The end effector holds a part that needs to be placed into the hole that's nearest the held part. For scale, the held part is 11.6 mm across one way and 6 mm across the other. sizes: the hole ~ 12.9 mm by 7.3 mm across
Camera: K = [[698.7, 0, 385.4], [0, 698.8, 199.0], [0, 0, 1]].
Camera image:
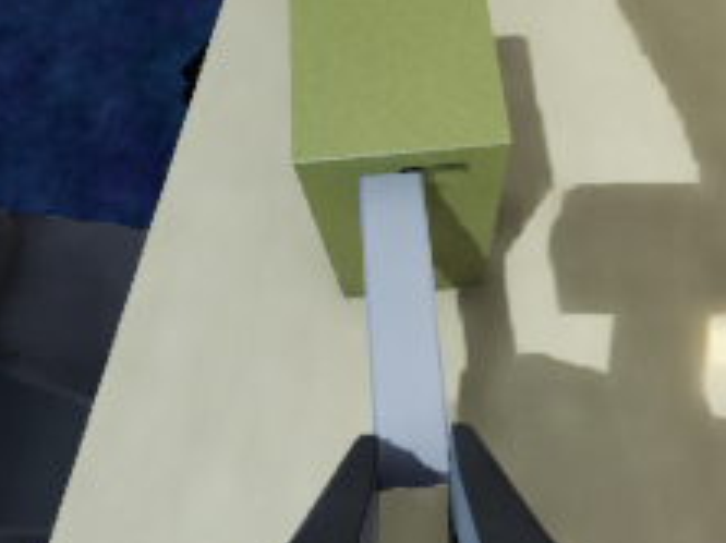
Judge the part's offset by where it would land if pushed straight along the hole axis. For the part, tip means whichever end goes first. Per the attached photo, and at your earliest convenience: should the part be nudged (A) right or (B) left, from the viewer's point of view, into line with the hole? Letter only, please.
A
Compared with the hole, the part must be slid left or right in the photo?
Right
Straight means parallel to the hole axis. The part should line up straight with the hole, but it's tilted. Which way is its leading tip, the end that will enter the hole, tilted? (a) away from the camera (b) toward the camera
a
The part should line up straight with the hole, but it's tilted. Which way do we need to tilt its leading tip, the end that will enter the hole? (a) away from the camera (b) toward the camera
b
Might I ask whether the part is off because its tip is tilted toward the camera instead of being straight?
No
